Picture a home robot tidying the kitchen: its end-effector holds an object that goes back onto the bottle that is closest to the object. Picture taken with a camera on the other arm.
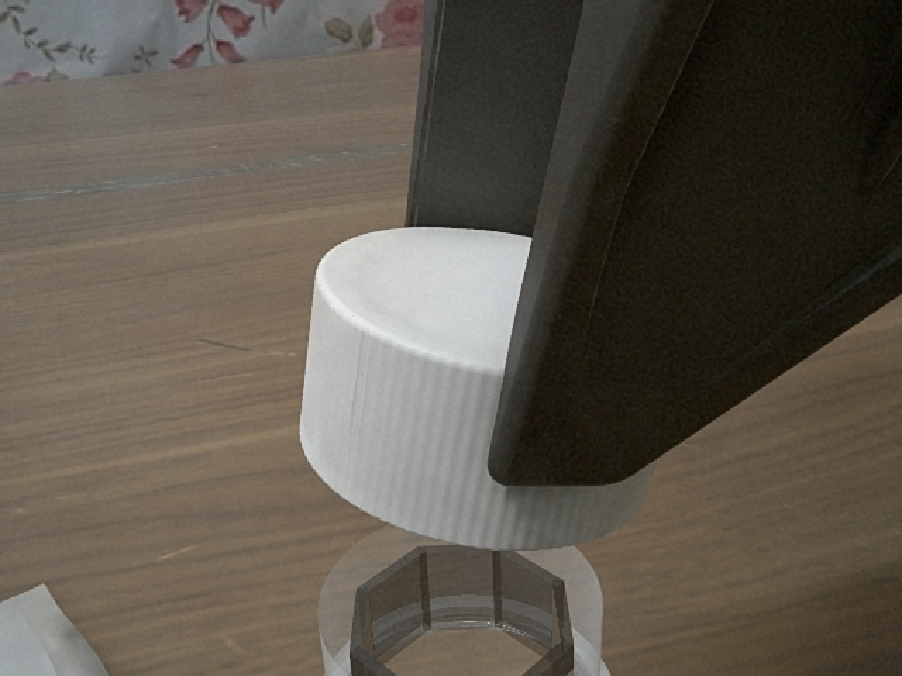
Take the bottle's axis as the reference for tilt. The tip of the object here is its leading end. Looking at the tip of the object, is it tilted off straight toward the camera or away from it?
Toward

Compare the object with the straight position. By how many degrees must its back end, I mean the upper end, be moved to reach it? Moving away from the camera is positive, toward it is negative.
-3°

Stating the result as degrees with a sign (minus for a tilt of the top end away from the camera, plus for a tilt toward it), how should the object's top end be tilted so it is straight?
+3°

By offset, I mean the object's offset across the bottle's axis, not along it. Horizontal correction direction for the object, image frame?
left

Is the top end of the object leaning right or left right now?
Right

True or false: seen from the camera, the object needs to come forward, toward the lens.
True

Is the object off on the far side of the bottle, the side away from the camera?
Yes
